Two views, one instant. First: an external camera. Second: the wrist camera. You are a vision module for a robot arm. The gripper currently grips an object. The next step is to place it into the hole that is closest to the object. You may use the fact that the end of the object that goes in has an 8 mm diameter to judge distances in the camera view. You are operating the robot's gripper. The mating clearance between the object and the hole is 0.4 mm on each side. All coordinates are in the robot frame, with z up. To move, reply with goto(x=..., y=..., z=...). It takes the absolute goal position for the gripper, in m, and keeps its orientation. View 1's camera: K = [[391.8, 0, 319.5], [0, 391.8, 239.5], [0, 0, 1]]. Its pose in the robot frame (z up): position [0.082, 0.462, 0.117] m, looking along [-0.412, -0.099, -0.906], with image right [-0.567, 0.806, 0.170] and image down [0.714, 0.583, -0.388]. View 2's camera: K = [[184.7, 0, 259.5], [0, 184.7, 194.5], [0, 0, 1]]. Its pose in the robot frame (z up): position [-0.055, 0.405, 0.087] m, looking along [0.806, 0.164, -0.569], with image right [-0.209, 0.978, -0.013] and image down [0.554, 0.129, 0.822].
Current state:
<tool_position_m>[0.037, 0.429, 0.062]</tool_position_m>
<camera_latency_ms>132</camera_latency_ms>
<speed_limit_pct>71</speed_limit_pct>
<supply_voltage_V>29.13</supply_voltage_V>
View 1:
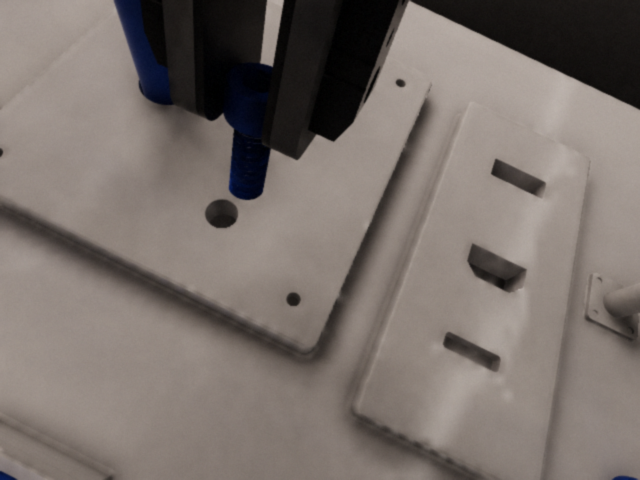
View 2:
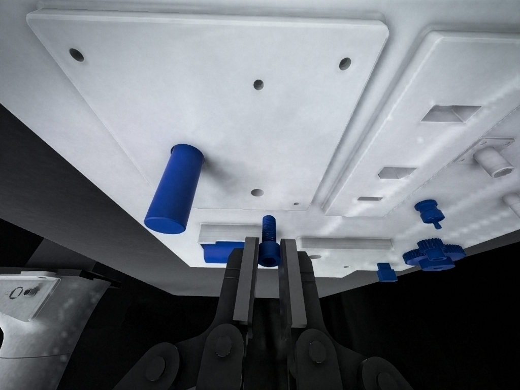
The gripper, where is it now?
[0.037, 0.429, 0.062]
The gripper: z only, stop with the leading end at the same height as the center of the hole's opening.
goto(x=0.037, y=0.429, z=0.042)
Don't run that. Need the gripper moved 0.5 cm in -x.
goto(x=0.032, y=0.429, z=0.062)
